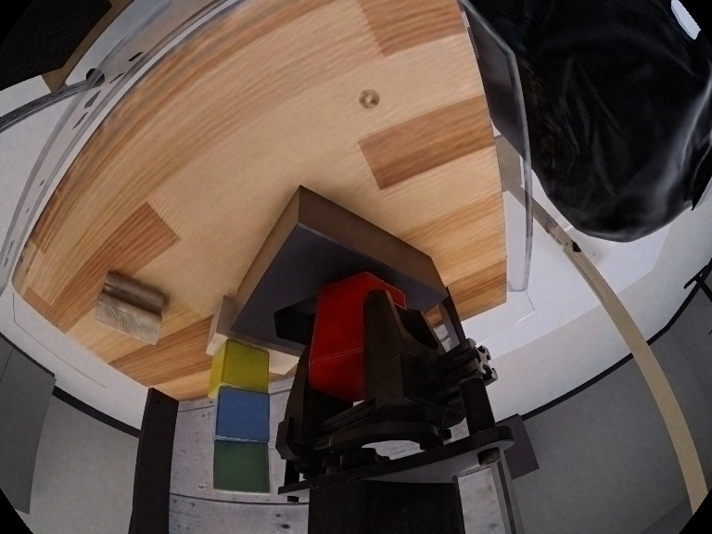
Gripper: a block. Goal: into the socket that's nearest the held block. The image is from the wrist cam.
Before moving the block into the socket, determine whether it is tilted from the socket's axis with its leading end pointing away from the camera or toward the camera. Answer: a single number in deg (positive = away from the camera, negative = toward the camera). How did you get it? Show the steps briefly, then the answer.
Leading end at [360, 306]
30 mm back along its center line: [360, 359]
If it were straight, that would be at [370, 362]
The difference has a component of 3.3 px toward the camera
At about 1.15 px/mm, that's 3.3 / 1.15 = 2.9 mm
Its rear end leans asin(2.9 / 30) = 6° that way, so its leading end points away from the camera
So: 6
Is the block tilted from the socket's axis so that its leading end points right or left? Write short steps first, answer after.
Leading end at [360, 306]
30 mm back along its center line: [360, 359]
If it were straight, that would be at [370, 362]
The difference has a component of 10.3 px left
At about 2.47 px/mm, that's 10.3 / 2.47 = 4.2 mm
Its rear end leans asin(4.2 / 30) = 8° that way, so its leading end points right
So: Right
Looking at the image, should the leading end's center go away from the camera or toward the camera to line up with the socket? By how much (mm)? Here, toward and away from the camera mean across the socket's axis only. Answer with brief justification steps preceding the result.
Leading end at [360, 306], socket at [311, 324]
Gap along the axis ≈ 6.9 mm
Pushed straight in, it lands at [358, 295]
Its miss has a component of 24.6 px toward the camera
Scale that way ≈ 1.21 px/mm
Offset = 24.6 / 1.21 = 20.3 mm
So: Away, 20.3 mm
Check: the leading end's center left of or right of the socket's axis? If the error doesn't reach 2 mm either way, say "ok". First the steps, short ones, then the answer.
Leading end at [360, 306], socket at [311, 324]
Gap along the axis ≈ 6.9 mm
Pushed straight in, it lands at [358, 295]
Its miss has a component of 49.4 px right
Scale that way ≈ 1.96 px/mm
Offset = 49.4 / 1.96 = 25.2 mm
So: Right
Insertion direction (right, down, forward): [-0.13, -0.68, 0.72]
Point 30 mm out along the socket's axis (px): [314, 374]
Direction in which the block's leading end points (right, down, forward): [0.01, -0.61, 0.79]
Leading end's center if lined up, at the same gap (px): [311, 335]
